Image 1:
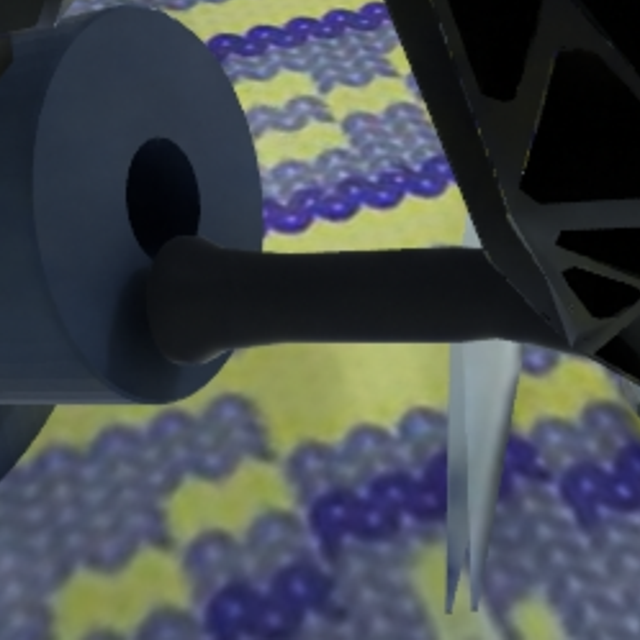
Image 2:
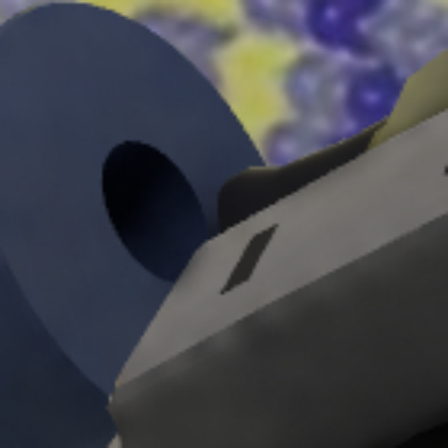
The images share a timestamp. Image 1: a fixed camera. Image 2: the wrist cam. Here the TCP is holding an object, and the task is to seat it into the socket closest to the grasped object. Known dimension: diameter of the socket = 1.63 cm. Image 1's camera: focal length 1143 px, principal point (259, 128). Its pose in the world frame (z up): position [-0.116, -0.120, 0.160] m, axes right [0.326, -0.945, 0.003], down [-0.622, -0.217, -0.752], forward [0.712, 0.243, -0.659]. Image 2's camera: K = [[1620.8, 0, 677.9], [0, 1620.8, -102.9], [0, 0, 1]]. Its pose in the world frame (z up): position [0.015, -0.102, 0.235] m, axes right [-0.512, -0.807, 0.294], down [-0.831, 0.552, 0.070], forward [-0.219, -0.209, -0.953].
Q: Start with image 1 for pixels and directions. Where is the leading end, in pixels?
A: (177, 299)
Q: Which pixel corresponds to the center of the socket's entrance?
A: (164, 200)
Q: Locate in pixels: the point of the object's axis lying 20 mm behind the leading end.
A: (324, 297)
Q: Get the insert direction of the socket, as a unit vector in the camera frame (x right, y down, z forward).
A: [-0.86, 0.12, 0.50]
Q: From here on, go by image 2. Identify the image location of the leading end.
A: (257, 242)
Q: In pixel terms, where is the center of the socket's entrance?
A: (157, 210)
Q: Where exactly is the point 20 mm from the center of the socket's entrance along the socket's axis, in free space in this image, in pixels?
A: (309, 127)
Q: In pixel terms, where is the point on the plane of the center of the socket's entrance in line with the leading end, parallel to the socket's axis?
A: (236, 253)
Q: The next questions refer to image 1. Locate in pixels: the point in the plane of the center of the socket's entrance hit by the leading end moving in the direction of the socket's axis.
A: (157, 300)
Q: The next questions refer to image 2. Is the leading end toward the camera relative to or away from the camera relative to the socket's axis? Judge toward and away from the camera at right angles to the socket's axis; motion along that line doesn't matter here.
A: away
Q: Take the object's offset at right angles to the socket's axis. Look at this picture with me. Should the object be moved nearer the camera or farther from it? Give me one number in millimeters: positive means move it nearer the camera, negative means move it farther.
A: +9.9 mm
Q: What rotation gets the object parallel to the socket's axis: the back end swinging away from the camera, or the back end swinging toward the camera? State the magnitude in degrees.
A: 2.0° toward
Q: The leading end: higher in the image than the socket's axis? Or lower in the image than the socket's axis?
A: lower
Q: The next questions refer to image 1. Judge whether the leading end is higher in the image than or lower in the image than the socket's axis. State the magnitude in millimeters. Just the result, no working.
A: 12.5 mm lower
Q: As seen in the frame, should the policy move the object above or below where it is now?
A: Above
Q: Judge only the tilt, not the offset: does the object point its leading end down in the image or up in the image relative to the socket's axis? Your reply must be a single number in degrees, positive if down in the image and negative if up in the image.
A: -1.5
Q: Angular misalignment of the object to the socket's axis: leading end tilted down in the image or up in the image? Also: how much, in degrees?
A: 1.5° up
